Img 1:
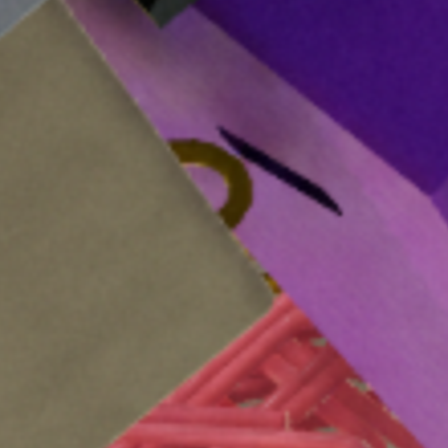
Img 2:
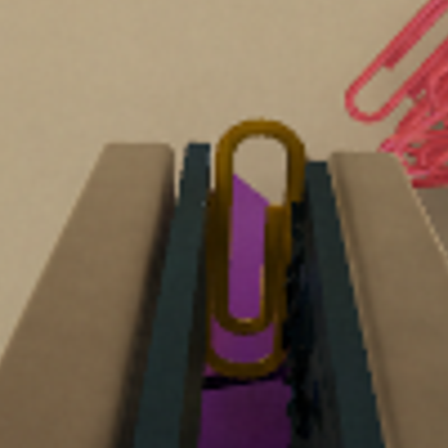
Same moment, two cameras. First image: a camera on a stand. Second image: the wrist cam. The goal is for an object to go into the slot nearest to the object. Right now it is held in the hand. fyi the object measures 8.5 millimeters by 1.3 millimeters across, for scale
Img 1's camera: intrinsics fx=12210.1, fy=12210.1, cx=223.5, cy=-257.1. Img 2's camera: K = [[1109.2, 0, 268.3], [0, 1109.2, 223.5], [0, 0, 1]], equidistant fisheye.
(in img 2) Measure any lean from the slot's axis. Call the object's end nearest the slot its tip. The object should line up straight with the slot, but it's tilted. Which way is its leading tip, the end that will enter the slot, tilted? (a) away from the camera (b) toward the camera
a
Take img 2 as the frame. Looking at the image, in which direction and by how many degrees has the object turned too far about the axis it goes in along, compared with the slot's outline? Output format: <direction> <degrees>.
clockwise 5
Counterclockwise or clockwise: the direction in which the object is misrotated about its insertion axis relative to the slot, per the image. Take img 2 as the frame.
clockwise
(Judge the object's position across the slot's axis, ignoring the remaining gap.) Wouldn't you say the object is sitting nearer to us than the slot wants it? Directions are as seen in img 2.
Yes
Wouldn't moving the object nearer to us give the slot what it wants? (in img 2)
No
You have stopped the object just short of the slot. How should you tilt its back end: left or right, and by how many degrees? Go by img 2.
Left, 9°
